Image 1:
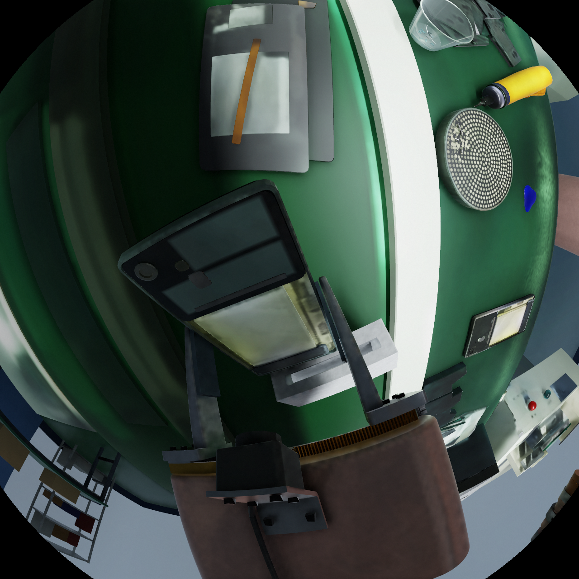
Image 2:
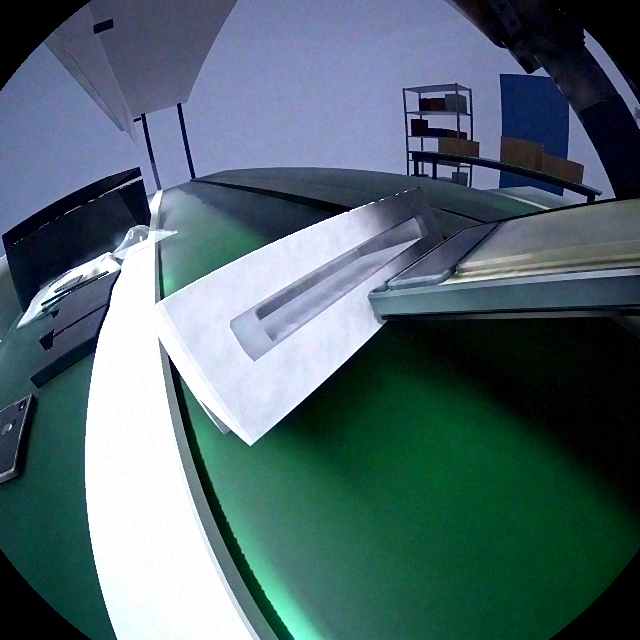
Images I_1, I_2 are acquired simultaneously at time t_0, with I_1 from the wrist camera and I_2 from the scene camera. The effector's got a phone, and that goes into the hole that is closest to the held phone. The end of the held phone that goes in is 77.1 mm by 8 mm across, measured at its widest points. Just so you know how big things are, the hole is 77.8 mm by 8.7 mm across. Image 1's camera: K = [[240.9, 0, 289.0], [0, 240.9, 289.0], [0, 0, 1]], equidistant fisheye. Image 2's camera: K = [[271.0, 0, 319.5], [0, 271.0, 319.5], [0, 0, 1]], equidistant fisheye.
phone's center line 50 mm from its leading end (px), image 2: (561, 240)
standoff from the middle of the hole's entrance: 3.8 mm
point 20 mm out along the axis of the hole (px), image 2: (422, 242)
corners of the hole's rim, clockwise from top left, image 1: (290, 374), (371, 340), (374, 349), (293, 383)

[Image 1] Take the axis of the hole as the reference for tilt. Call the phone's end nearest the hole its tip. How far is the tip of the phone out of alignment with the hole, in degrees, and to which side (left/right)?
5 degrees, left

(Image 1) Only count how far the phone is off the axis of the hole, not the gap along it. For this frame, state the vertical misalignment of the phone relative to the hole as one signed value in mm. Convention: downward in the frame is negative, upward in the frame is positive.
+4.9 mm
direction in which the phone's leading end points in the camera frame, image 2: [-0.54, 0.01, 0.84]

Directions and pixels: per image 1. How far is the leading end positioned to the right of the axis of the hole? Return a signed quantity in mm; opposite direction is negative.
-31.0

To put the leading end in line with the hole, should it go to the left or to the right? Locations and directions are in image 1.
right
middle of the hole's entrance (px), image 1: (331, 363)

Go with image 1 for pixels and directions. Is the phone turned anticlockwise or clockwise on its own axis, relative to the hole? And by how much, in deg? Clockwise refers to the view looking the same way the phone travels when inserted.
clockwise, 2°

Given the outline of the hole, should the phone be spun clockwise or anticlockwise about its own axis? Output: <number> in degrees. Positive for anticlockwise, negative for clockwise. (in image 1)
+2
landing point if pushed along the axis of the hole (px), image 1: (298, 362)
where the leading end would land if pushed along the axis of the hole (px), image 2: (420, 264)
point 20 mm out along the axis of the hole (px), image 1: (326, 357)
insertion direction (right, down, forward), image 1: [0.38, 0.51, 0.77]

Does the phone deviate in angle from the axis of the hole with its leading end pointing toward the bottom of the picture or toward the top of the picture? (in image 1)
down

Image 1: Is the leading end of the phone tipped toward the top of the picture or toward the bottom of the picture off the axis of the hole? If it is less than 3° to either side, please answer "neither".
neither
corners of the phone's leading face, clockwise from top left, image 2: (362, 294), (460, 229), (466, 244), (372, 319)
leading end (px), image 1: (297, 361)
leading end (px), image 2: (429, 262)
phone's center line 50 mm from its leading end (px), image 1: (278, 340)
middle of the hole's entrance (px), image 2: (366, 260)

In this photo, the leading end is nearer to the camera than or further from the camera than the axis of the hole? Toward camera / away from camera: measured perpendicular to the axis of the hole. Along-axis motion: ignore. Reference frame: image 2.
further

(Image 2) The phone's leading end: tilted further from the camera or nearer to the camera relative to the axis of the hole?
further

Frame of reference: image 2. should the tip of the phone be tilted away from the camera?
no
